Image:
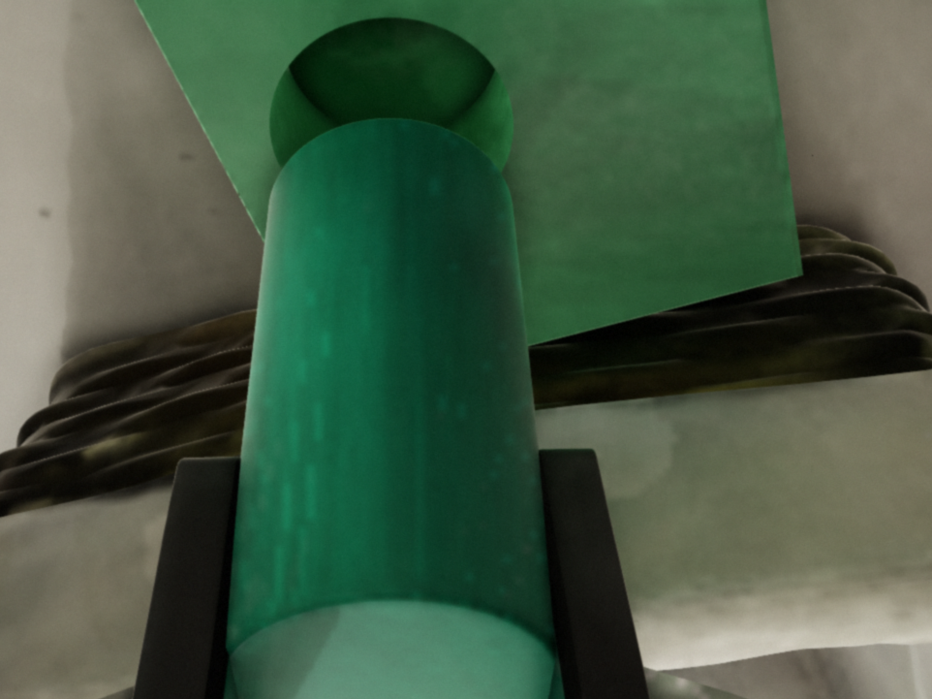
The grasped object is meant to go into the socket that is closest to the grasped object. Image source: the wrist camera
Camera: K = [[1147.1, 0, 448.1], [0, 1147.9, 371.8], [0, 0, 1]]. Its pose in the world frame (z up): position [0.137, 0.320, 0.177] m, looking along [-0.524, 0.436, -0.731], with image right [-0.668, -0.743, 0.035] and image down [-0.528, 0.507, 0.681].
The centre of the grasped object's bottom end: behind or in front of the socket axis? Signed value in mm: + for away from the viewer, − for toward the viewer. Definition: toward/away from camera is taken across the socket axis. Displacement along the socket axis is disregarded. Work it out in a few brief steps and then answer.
Leading end at [391, 217], socket at [392, 132]
Gap along the axis ≈ 11.4 mm
Pushed straight in, it lands at [391, 164]
Its miss has a component of 31.9 px away from the viewer
Scale that way ≈ 6.96 px/mm
Offset = 31.9 / 6.96 = 4.6 mm
Answer: 4.6

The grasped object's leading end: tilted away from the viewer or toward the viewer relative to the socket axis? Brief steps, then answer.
Leading end at [391, 217]
50 mm back along its center line: [390, 582]
If it were straight, that would be at [390, 553]
The difference has a component of 30.9 px away from the viewer
At about 7.01 px/mm, that's 30.9 / 7.01 = 4.4 mm
Its rear end leans asin(4.4 / 50) = 5° that way, so its leading end points toward the viewer
Answer: Toward

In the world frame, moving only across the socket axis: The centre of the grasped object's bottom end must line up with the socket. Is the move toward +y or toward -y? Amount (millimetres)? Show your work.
Move to the right ≈ 0.1 mm, along [-0.69, -0.72, 0.00]
Move away from the viewer ≈ -4.6 mm, along [-0.72, 0.69, 0.00]
y: 0.1 × -0.72 + -4.6 × 0.69 = -3.2 mm
Answer: -y, 3.2 mm

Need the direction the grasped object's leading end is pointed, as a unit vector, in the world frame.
[0.06, -0.06, -1.00]

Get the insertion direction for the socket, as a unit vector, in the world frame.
[0.00, 0.00, -1.00]

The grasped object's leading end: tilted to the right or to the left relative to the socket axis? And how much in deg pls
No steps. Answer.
0°

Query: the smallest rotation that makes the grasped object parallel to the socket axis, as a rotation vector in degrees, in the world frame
[3, 4, 0]
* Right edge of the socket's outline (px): [513, 133]
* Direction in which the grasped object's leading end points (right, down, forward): [-0.03, -0.74, 0.67]
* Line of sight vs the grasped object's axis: 40°
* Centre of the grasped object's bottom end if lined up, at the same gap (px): [392, 184]
